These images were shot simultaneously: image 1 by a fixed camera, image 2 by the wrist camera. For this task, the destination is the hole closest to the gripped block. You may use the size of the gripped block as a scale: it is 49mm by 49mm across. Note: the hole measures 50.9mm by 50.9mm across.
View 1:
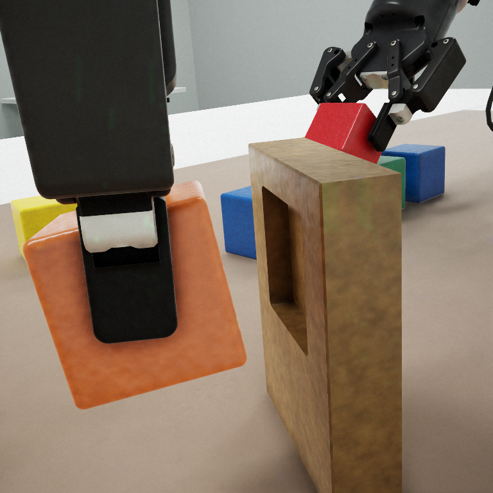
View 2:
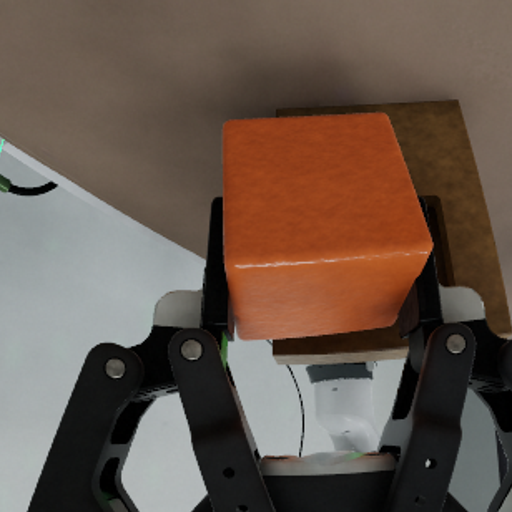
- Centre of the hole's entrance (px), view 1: (283, 265)
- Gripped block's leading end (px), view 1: (222, 263)
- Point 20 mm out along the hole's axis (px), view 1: (229, 273)
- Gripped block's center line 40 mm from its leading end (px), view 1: (93, 297)
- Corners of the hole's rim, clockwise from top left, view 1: (261, 184), (300, 214), (308, 359), (270, 304)
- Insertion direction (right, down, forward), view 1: [0.97, -0.14, 0.19]
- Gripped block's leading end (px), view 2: (308, 270)
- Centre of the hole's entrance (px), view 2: (387, 254)
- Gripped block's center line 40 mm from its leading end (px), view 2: (316, 198)
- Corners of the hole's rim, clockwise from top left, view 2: (321, 202), (439, 194), (459, 308), (325, 319)
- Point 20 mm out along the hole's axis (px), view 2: (393, 233)
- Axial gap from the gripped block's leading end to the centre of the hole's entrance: 27 mm
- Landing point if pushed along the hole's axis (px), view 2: (310, 294)
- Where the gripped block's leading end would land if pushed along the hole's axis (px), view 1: (307, 250)
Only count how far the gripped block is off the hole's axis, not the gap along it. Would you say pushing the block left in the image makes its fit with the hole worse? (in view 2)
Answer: Yes
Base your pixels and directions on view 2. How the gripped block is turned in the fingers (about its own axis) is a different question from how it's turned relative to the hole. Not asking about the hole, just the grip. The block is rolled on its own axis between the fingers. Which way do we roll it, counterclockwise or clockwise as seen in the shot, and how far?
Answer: Clockwise, 5°
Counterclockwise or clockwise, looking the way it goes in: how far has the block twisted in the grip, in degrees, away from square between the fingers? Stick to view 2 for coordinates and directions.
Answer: counterclockwise, 5 degrees
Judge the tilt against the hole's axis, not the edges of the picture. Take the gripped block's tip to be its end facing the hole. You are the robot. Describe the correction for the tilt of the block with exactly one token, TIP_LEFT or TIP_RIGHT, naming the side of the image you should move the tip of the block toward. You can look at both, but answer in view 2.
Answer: TIP_RIGHT
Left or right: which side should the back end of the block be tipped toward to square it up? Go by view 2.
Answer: Left
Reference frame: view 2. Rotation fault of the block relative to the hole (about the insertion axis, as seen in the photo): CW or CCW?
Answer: CCW
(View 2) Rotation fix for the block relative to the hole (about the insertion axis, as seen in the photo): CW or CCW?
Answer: CW
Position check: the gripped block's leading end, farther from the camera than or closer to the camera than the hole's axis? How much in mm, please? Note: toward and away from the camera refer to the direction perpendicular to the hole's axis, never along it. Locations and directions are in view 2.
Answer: Closer, 20 mm
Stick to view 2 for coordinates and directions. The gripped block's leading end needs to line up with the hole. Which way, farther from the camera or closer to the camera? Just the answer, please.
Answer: Farther
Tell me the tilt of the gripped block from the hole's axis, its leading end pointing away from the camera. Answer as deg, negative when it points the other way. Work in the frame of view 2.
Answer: -10
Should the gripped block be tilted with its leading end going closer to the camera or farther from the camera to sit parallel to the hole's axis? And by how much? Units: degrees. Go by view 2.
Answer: Farther, 10 degrees
